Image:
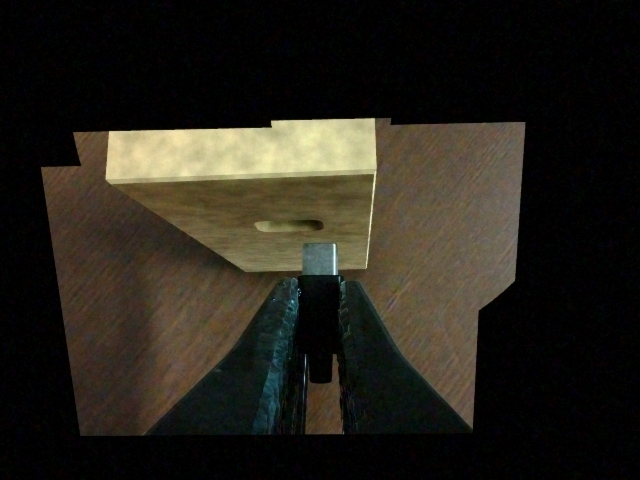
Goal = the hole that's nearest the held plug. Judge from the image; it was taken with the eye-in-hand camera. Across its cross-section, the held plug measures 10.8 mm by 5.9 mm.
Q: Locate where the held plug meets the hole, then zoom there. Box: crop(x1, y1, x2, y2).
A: crop(170, 190, 420, 440)
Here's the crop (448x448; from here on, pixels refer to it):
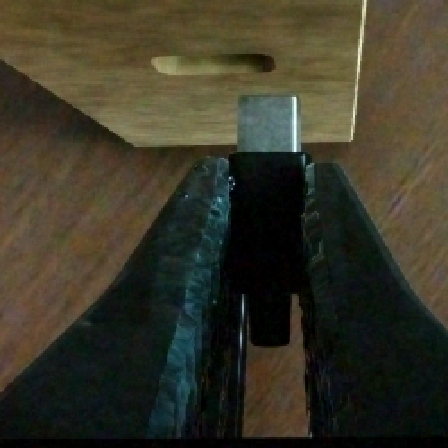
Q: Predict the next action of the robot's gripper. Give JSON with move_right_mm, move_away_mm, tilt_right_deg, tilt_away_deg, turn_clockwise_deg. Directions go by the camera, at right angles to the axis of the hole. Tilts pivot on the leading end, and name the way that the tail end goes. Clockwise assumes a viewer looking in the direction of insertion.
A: {"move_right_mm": -7.0, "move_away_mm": 0.6, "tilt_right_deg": 0, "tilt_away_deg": -4, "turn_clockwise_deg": -7}
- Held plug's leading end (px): [268, 95]
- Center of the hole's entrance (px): [214, 64]
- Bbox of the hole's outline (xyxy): [150, 53, 276, 75]
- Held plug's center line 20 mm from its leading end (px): [269, 251]
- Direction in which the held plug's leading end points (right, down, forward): [-0.01, -0.99, 0.13]
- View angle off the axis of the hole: 77 degrees
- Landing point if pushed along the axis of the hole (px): [268, 63]
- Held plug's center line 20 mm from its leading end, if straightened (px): [271, 251]
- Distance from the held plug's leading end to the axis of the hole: 7.1 mm
